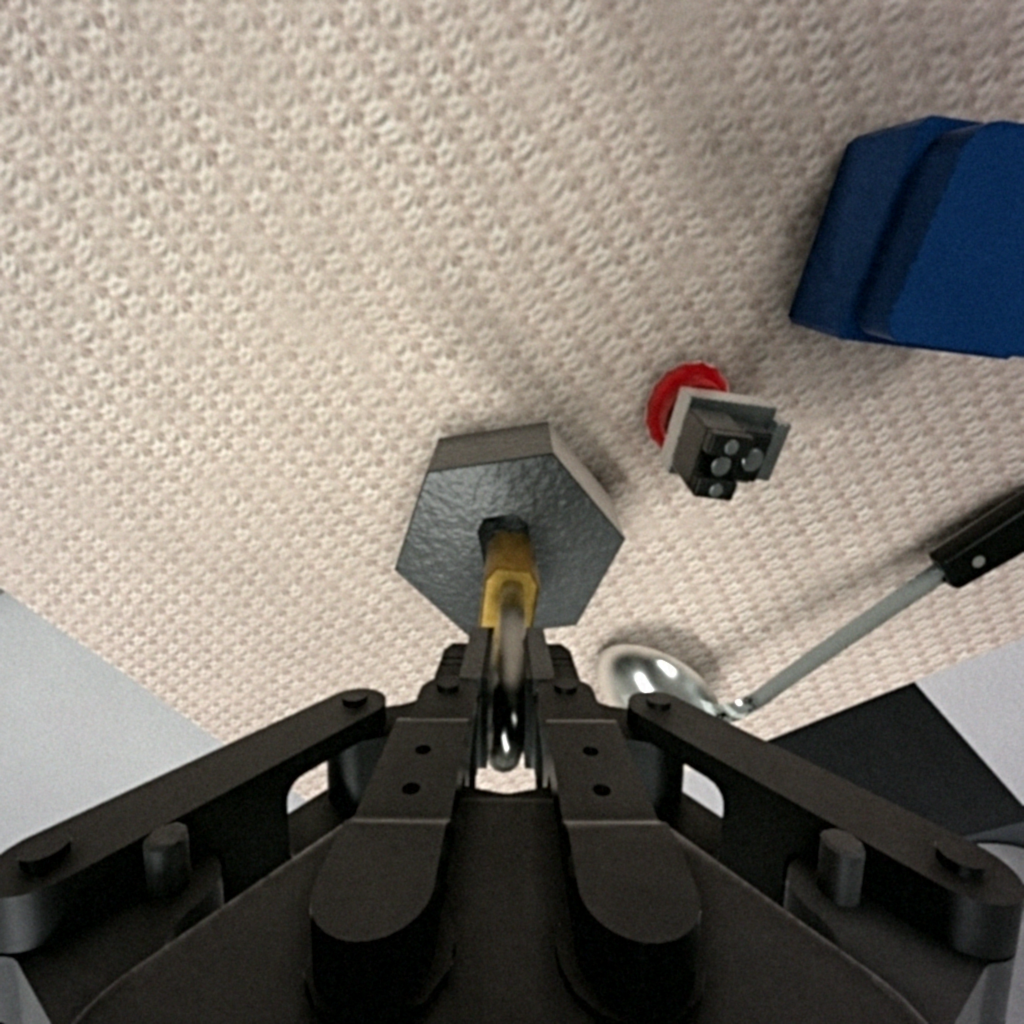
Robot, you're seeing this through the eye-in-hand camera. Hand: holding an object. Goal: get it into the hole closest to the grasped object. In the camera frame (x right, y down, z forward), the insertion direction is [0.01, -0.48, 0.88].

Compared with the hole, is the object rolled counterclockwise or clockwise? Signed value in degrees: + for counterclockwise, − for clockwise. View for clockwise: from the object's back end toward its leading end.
-17
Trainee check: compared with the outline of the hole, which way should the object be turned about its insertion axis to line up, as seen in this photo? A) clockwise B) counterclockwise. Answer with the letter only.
B
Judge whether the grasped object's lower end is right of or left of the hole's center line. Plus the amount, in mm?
Right, 0.2 mm
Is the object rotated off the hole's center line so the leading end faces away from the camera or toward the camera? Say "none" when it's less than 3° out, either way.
Away
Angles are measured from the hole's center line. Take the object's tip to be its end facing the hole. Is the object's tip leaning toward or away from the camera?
It's leaning away from the camera.
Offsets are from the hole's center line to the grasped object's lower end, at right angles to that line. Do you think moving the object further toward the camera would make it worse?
No
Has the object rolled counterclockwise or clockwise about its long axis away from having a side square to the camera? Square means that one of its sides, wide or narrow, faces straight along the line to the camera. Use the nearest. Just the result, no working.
Clockwise
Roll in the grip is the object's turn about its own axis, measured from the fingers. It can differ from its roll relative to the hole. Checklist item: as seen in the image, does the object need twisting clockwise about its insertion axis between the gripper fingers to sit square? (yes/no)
No
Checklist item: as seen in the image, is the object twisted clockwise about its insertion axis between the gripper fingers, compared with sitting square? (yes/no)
Yes
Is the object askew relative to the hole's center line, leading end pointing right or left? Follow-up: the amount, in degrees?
Left, 1°
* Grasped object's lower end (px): (507,573)
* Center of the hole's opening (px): (507,555)
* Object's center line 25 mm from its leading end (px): (507,606)
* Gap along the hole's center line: 8.1 mm
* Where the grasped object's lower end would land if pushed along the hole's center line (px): (508,561)
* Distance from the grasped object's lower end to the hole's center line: 3.1 mm
